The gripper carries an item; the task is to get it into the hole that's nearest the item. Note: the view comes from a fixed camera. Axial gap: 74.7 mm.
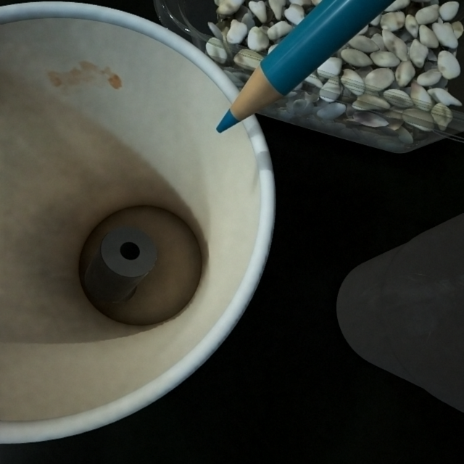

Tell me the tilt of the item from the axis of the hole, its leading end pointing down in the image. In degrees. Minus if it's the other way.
4
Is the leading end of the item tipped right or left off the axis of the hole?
Left
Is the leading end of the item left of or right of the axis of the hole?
Left
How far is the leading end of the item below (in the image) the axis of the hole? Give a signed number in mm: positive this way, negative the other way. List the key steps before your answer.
Leading end at (217, 131), hole at (130, 250)
Gap along the axis ≈ 74.7 mm
Pushed straight in, it lands at (117, 270)
Its miss has a component of 22.0 px down in the image
Scale that way ≈ 2.45 px/mm
Offset = 22.0 / 2.45 = 9.0 mm
=> 9.0
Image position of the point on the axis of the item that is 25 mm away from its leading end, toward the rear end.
(328, 28)
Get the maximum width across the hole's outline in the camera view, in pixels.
20 px
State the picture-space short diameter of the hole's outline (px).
18 px
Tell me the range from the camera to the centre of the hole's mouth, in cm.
12.9 cm
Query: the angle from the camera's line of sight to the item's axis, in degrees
64°
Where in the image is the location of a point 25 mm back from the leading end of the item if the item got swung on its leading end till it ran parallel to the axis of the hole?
(305, 9)
